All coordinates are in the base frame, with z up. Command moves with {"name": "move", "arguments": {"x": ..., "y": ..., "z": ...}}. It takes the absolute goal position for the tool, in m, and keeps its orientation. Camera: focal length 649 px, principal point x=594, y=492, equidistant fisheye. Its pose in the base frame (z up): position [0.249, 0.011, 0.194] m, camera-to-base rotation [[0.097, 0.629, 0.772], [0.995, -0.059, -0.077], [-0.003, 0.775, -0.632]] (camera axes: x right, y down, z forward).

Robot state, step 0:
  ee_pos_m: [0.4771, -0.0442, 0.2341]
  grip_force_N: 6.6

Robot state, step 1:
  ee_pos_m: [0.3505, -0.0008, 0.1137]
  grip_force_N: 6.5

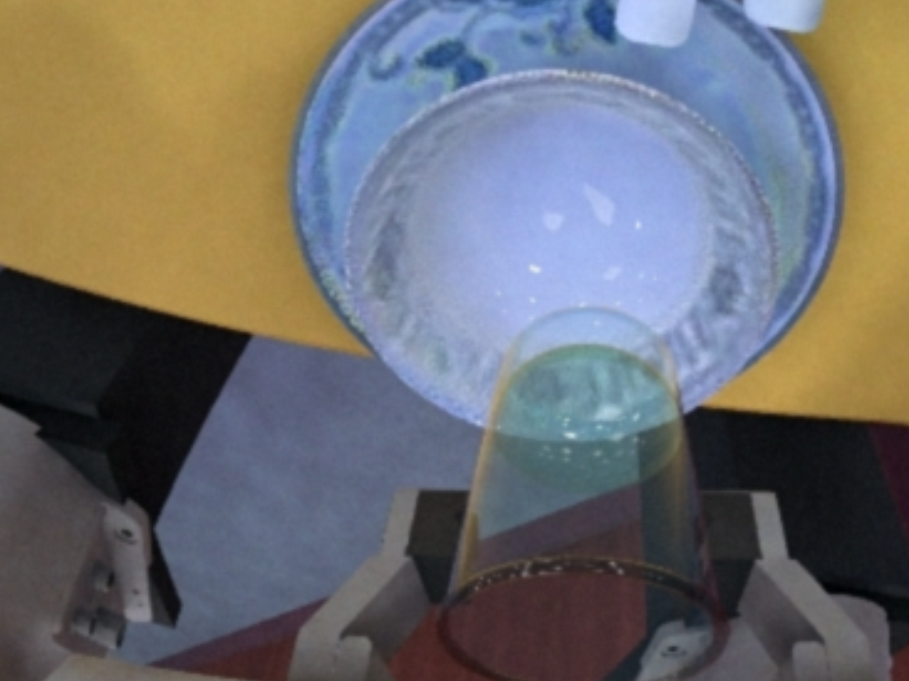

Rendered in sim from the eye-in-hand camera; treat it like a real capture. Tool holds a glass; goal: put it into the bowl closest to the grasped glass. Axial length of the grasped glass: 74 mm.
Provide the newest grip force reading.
6.5 N
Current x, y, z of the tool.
[0.3505, -0.0008, 0.1137]
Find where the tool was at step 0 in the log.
[0.4771, -0.0442, 0.2341]
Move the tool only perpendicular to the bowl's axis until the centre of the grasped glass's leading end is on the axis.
{"name": "move", "arguments": {"x": 0.3384, "y": -0.0072, "z": 0.1137}}
